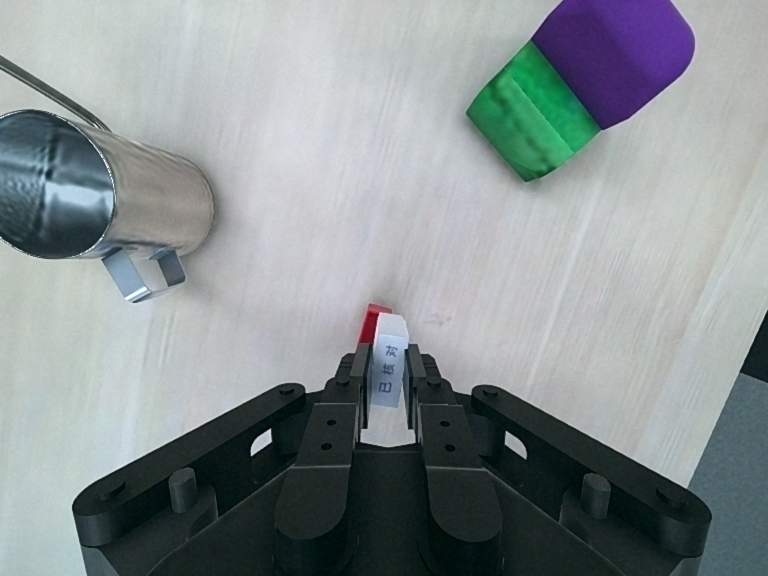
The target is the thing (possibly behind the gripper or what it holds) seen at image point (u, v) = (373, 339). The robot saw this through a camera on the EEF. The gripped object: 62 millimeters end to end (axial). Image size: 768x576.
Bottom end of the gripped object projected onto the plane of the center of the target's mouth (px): (386, 338)
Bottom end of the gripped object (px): (386, 339)
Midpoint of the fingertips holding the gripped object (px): (388, 368)
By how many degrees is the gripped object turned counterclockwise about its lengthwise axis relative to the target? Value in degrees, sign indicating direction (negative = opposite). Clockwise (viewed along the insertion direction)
7
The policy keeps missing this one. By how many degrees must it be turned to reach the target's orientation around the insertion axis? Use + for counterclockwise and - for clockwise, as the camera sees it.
-7°
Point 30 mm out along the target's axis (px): (371, 356)
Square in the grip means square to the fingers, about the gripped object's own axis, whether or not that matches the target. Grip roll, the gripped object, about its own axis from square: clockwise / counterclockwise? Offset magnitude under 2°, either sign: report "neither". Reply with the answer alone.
Clockwise
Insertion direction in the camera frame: [-0.01, -0.16, 0.99]
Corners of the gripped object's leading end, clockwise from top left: (379, 312), (402, 315), (393, 367), (371, 363)
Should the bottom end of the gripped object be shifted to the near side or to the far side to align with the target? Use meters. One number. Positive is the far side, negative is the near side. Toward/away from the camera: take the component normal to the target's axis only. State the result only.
0.0009
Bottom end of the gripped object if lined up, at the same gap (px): (372, 340)
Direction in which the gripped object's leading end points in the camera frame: [0.00, -0.07, 1.00]
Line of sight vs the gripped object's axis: 13°
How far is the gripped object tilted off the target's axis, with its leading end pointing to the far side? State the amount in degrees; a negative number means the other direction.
5
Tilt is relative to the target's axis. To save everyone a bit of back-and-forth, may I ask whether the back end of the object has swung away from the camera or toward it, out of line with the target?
Toward
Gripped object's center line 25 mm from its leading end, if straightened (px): (387, 353)
